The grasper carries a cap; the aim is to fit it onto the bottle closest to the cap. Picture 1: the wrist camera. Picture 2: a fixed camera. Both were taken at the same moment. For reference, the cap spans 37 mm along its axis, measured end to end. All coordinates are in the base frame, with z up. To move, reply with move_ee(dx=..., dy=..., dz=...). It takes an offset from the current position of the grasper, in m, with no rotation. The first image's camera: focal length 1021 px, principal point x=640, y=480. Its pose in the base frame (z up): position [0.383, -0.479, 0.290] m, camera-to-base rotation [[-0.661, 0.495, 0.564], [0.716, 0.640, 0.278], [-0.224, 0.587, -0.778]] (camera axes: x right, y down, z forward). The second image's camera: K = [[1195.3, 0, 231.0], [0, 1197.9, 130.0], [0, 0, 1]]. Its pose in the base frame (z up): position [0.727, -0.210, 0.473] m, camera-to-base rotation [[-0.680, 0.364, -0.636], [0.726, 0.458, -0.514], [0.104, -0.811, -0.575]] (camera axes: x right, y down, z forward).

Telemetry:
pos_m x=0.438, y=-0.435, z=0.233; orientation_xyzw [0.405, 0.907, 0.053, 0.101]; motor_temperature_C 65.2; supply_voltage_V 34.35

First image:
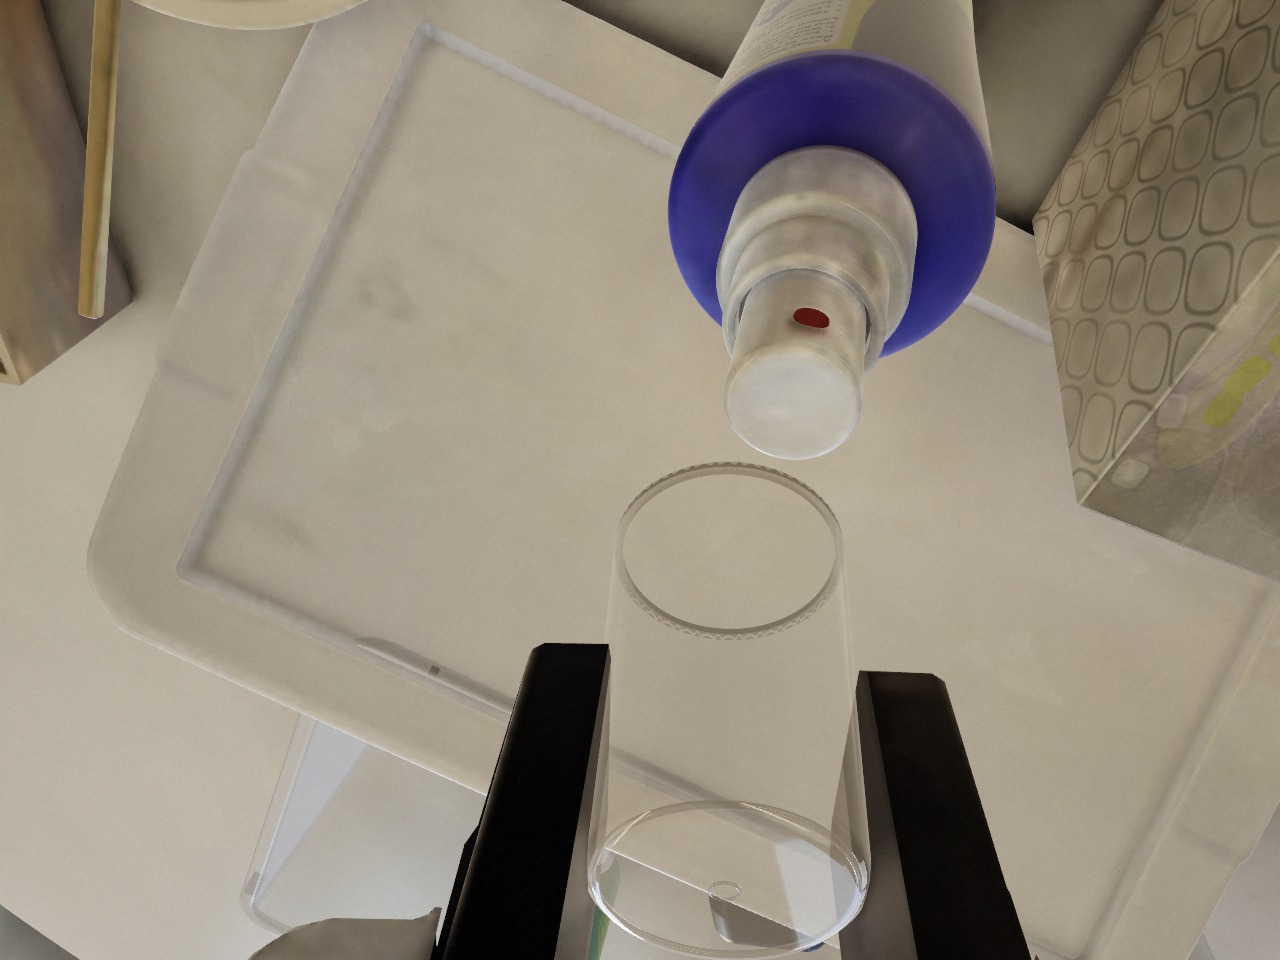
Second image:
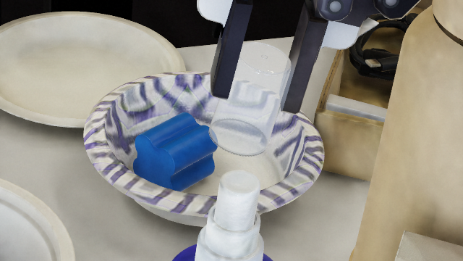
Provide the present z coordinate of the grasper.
0.233
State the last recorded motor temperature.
65.2 C
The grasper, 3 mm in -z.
move_ee(dx=0.000, dy=0.000, dz=-0.003)
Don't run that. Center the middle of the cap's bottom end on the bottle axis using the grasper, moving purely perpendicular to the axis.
move_ee(dx=-0.005, dy=0.000, dz=0.000)
